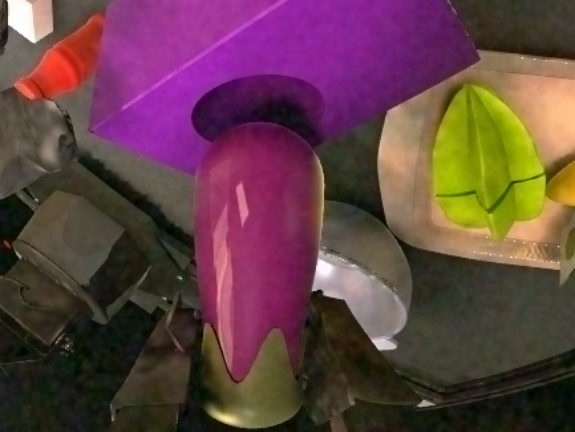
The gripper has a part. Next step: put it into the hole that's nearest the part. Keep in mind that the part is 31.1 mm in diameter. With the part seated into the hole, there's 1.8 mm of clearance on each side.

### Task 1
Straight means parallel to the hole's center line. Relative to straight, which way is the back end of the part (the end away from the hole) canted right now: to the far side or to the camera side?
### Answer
Far side
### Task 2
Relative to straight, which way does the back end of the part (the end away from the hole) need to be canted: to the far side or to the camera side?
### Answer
Camera side
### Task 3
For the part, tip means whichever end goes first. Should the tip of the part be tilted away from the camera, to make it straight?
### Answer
Yes
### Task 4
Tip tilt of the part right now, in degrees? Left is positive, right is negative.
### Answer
-9°
